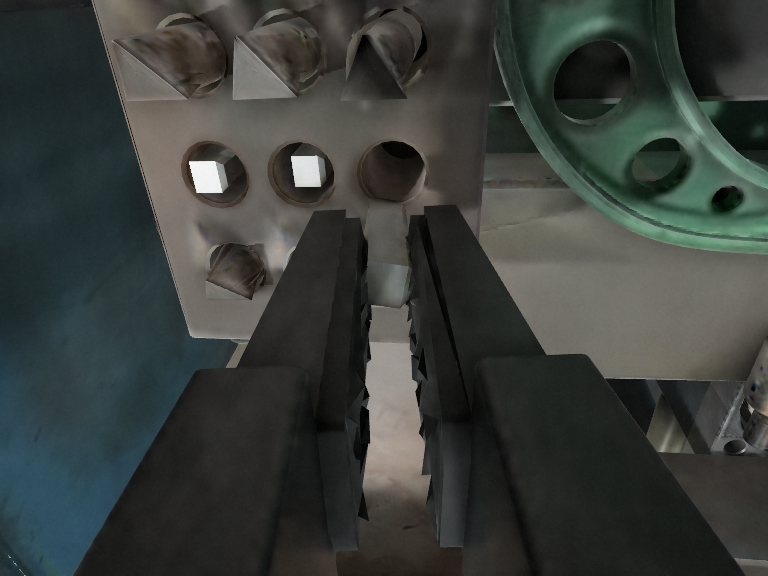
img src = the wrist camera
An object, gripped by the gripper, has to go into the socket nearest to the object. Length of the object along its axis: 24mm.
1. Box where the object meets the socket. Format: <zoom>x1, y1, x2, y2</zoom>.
<zoom>270, 80, 550, 360</zoom>
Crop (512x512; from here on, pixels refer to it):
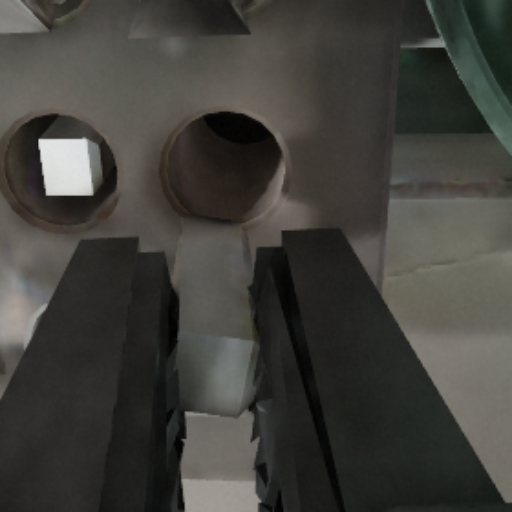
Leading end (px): (210, 249)
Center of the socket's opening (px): (225, 172)
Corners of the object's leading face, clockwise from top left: (182, 212), (249, 223), (237, 285), (172, 275)
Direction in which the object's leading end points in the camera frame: [-0.01, -0.48, 0.87]
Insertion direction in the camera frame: [0.10, -0.52, 0.85]
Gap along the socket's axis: 0.0128 m
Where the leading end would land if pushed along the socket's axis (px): (223, 199)
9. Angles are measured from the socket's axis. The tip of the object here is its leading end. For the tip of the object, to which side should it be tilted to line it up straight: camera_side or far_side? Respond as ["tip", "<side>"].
["tip", "camera_side"]
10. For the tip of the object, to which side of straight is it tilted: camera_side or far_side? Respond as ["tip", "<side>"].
["tip", "far_side"]
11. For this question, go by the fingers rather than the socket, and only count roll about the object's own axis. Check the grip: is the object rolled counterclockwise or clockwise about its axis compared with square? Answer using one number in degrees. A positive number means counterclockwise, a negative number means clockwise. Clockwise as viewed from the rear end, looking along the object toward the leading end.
-12
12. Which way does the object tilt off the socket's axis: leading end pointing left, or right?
Left
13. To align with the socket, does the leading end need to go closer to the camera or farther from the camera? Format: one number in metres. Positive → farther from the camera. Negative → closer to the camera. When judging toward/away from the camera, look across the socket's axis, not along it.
-0.0028
